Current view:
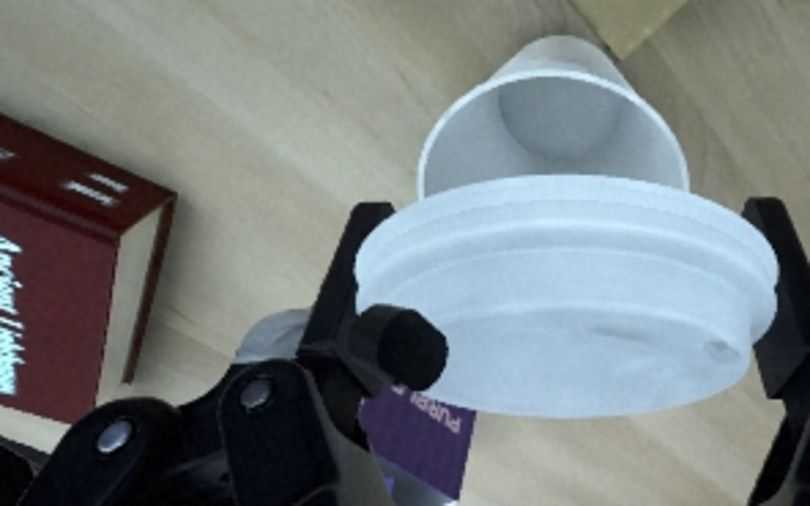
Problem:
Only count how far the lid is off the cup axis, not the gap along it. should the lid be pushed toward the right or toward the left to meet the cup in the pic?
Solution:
toward the left
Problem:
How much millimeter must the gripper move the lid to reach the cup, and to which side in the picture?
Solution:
4.5 mm to the left
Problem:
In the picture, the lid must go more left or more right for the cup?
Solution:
More left
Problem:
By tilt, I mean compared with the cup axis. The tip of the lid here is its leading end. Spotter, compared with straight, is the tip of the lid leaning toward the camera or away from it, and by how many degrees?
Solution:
Toward the camera, 21°
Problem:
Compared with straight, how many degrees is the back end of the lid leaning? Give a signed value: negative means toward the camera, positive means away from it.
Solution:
+21°
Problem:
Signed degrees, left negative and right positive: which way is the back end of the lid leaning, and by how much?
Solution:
+2°
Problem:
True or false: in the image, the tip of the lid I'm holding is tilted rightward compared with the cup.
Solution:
False
